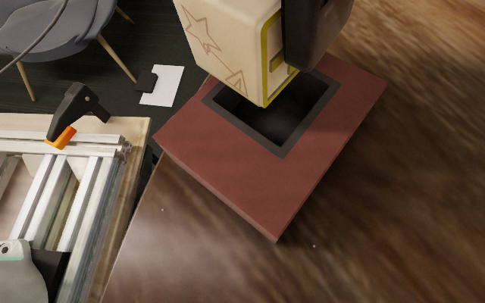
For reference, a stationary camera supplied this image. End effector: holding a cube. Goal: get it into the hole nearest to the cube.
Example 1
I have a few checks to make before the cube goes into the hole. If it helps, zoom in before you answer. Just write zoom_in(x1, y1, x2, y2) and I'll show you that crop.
zoom_in(130, 0, 380, 250)
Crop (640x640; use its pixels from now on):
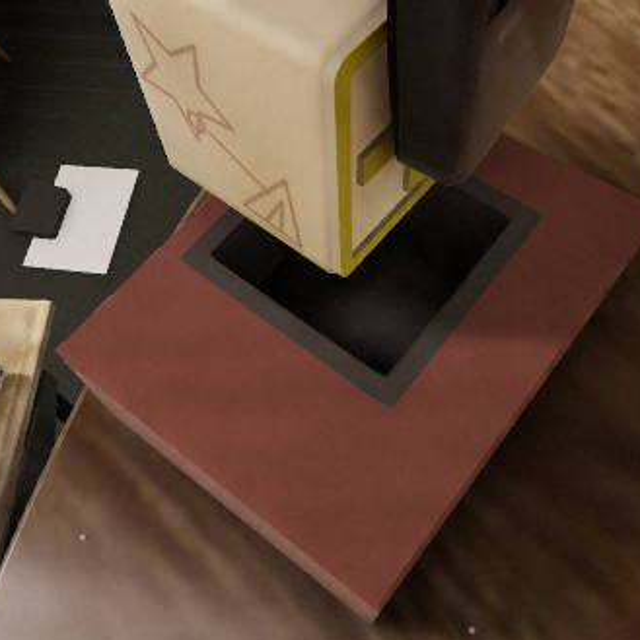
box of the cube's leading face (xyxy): [162, 43, 482, 284]
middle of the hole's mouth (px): [359, 237]
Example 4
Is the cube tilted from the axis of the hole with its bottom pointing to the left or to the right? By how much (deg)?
0°
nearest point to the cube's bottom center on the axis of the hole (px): [360, 189]
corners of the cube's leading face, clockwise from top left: [162, 169], [304, 43], [482, 131], [341, 284]
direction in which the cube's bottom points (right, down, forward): [0.08, 0.42, 0.91]
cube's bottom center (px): [321, 150]
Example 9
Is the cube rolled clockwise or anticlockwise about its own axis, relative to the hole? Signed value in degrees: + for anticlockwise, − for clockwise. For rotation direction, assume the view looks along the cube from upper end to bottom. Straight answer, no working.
-1
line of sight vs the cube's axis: 45°
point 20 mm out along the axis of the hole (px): [362, 129]
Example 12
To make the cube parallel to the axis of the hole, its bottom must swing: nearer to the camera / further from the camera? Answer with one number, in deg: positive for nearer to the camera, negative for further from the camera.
-1
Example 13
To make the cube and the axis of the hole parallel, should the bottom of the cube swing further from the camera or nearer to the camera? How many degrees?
further, 1°
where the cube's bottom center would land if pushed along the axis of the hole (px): [323, 200]
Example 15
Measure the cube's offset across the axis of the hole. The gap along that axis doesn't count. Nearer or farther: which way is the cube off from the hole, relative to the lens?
Farther
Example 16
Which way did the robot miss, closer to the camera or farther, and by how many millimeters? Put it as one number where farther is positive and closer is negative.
+6.8 mm
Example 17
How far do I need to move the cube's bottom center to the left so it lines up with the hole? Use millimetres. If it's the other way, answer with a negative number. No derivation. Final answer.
-5.2
